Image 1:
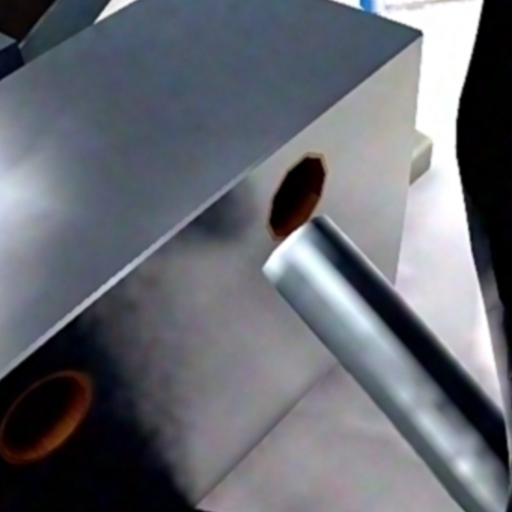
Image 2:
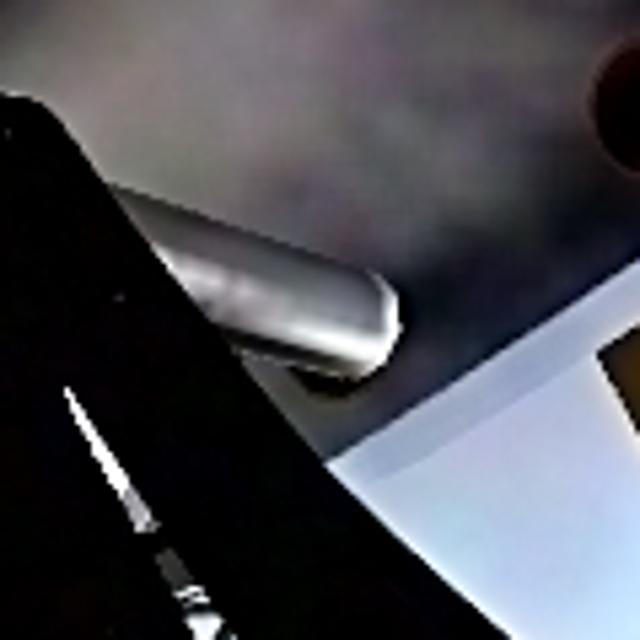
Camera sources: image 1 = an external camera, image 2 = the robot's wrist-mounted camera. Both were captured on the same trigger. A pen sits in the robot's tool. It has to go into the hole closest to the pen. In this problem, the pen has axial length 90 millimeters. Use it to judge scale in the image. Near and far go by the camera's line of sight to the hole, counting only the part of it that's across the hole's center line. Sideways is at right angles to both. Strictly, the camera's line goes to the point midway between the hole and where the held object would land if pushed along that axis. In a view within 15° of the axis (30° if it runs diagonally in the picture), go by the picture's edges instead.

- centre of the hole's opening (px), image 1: (298, 197)
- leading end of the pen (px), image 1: (294, 245)
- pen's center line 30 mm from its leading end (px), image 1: (477, 455)
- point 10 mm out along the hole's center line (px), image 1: (367, 234)
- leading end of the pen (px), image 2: (355, 325)
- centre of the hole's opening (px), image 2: (328, 339)
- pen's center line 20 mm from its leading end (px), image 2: (199, 278)
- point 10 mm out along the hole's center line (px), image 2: (259, 360)
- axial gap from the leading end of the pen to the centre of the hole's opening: 5.3 mm
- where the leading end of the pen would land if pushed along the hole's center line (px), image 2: (390, 314)
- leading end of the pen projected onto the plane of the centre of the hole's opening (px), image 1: (258, 224)

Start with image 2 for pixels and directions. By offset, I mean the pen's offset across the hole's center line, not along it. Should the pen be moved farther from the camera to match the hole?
Yes

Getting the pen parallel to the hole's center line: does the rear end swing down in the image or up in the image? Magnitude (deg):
down, 20°

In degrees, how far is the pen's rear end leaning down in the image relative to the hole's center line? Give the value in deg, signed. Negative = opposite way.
-20

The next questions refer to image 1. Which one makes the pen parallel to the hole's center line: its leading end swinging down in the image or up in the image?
down

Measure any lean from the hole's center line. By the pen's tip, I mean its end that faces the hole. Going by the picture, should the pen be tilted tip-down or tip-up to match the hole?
tip-down
